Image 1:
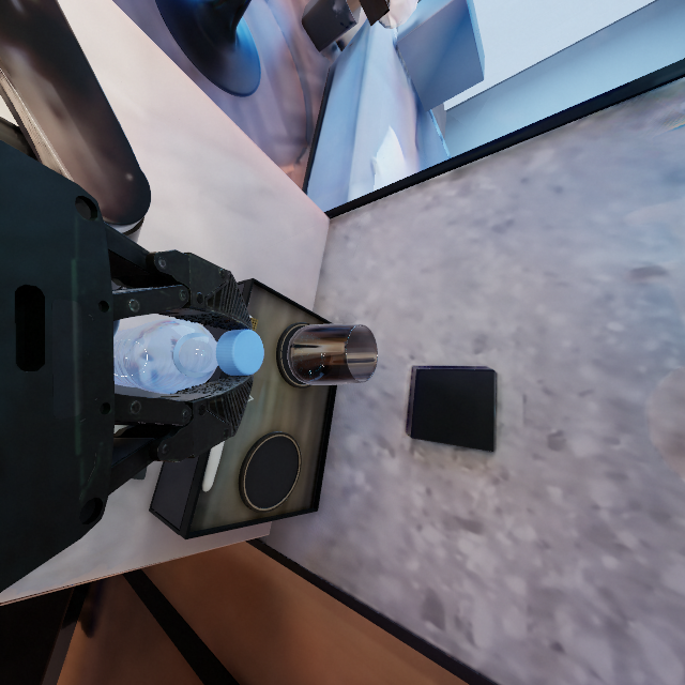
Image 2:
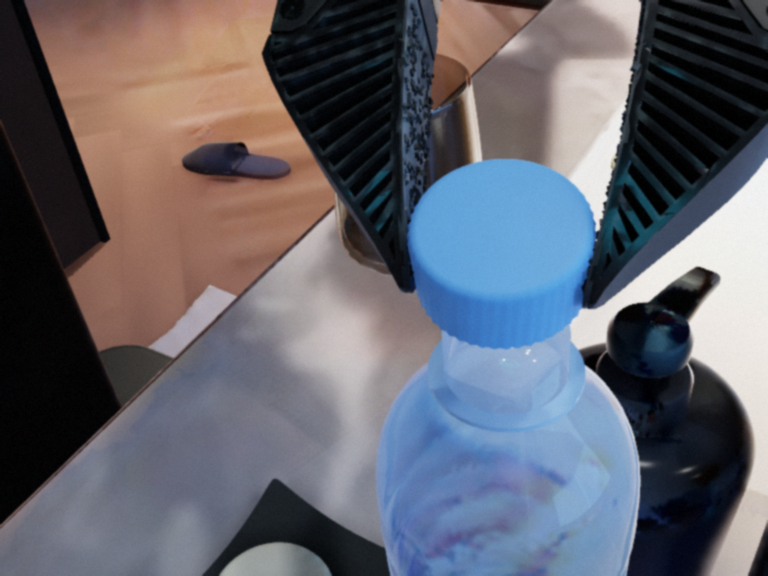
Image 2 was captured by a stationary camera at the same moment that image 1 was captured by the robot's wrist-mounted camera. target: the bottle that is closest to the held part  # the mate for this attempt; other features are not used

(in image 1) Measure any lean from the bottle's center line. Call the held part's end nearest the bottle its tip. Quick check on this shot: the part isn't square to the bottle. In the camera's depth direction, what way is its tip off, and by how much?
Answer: Toward the camera, 14.6°
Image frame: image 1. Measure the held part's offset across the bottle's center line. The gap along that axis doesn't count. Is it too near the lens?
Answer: No
